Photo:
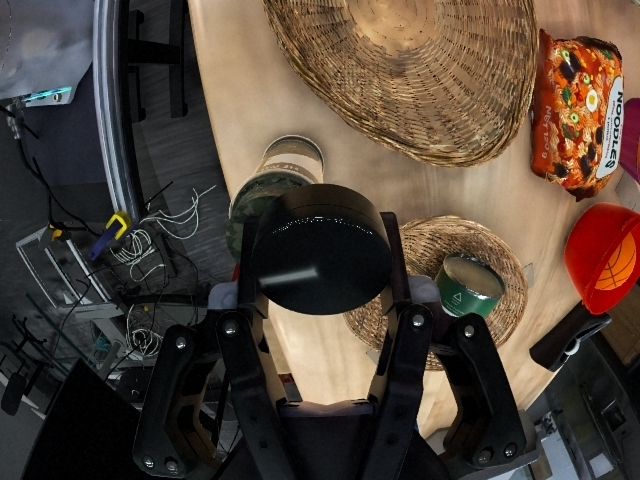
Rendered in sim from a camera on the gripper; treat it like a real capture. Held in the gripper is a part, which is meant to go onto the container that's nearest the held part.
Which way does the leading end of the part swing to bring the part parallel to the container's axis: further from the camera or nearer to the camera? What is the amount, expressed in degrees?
further, 9 degrees
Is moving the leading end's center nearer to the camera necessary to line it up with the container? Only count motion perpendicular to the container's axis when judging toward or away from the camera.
no
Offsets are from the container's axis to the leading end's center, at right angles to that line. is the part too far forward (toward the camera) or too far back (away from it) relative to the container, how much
too far forward, 7 mm
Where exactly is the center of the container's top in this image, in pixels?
[273, 241]
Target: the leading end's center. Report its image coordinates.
[321, 239]
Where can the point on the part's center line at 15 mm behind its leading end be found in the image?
[321, 266]
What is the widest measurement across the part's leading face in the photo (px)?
126 px
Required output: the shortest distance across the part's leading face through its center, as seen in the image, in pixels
98 px
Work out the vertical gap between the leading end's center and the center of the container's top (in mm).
5 mm
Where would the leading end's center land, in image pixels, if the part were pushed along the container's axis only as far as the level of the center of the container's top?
[321, 232]
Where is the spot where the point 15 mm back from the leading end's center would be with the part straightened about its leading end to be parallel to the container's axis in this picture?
[322, 261]
